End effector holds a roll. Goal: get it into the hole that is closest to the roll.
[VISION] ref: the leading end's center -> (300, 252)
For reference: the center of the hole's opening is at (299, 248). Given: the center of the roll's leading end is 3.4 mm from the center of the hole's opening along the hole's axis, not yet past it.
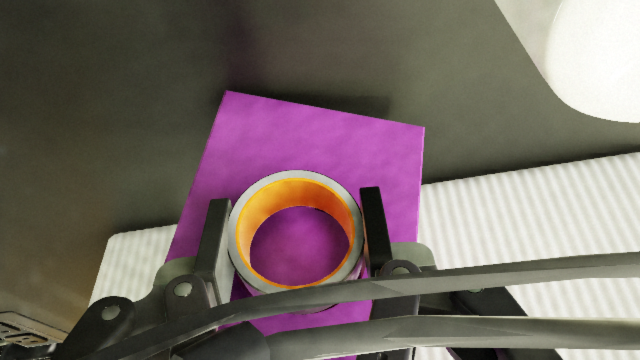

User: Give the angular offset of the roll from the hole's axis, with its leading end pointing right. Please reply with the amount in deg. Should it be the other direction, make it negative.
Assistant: 5
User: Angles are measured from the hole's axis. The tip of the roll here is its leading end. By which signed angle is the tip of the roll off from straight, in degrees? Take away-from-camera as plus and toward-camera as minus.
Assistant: +7°
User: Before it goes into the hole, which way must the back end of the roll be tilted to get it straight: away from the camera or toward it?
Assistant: The back end must be tilted 7° away from the camera.
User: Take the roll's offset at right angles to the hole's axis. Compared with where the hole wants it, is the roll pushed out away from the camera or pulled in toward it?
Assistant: Pulled in
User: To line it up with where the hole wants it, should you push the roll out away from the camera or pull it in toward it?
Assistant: Push out
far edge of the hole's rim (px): (307, 189)
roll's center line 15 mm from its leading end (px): (298, 238)
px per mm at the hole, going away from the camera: 2.4
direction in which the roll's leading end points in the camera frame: [0.00, 0.44, 0.90]
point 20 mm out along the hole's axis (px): (302, 223)
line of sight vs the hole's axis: 25°
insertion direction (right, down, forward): [-0.09, 0.53, 0.84]
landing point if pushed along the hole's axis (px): (299, 255)
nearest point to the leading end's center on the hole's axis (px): (299, 244)
